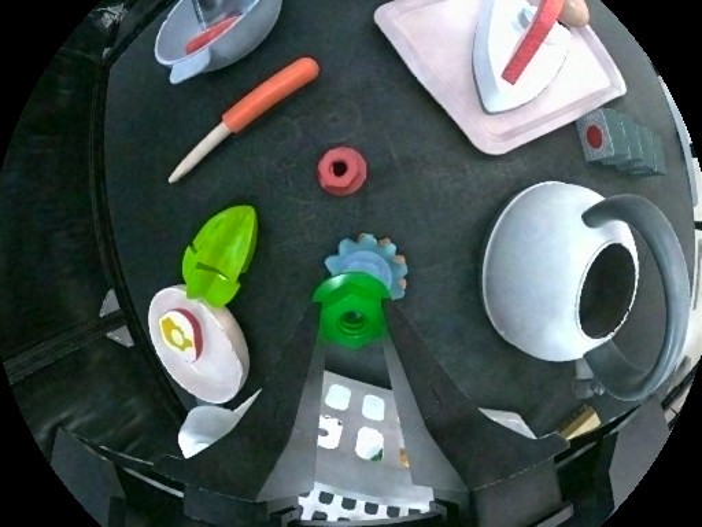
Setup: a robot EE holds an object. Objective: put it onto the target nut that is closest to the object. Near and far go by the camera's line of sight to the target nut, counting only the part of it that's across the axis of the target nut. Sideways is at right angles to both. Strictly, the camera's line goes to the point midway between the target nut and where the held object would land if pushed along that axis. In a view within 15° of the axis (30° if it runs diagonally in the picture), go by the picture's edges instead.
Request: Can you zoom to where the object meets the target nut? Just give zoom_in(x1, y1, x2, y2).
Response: zoom_in(280, 190, 430, 340)
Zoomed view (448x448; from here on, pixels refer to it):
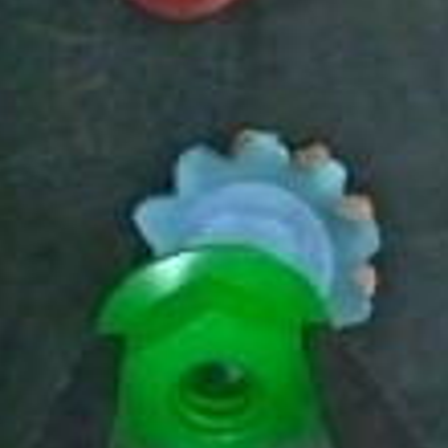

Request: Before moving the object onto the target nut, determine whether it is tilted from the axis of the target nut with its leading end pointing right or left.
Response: Left

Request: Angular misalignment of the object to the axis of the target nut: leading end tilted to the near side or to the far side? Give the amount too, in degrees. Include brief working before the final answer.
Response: Leading end at (214, 346)
10 mm back along its center line: (217, 390)
If it were straight, that would be at (202, 373)
The difference has a component of 11.3 px to the far side
At about 6.85 px/mm, that's 11.3 / 6.85 = 1.6 mm
Its back end leans asin(1.6 / 10) = 9° that way, so its leading end points to the near side
Final answer: Near side, 9°
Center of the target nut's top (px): (244, 277)
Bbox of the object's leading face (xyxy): [96, 241, 331, 434]
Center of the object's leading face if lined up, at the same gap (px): (213, 343)
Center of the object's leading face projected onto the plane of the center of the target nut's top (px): (245, 279)
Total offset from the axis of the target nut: 0.6 mm
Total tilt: 19°
